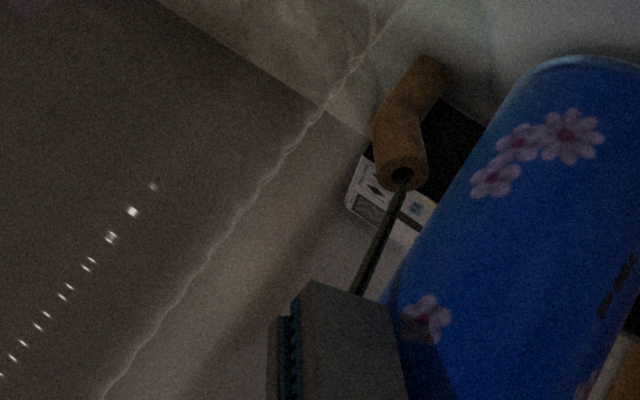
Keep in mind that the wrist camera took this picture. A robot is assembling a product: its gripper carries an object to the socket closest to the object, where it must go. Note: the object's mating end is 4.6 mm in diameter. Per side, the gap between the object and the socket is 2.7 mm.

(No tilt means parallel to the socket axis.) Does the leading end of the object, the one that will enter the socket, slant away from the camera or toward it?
away
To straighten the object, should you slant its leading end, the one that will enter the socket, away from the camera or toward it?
toward
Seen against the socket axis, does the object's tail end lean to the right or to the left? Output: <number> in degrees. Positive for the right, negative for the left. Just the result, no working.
-14.6
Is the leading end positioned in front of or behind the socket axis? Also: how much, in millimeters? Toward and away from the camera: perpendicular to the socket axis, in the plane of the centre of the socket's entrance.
in front, 5.5 mm
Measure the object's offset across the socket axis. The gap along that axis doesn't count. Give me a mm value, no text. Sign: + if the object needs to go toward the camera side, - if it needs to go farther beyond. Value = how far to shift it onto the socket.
-5.5
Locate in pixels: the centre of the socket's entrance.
[402, 175]
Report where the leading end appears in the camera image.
[407, 178]
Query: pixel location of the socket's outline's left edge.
[390, 177]
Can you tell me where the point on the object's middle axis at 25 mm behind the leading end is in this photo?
[394, 206]
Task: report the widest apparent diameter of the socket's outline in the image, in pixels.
24 px
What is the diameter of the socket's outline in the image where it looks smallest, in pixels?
16 px
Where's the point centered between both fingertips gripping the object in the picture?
[327, 320]
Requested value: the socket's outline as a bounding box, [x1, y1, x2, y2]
[391, 166, 414, 183]
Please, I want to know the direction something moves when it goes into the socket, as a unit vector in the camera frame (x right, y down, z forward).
[-0.02, -0.74, 0.67]
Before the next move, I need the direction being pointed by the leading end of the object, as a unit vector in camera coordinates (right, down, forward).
[0.32, -0.45, 0.84]
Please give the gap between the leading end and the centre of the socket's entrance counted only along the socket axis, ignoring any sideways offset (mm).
7.3 mm
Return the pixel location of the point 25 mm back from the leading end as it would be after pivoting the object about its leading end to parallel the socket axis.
[416, 226]
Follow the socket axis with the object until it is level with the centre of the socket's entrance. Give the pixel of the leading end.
[405, 165]
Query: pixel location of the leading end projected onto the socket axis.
[405, 188]
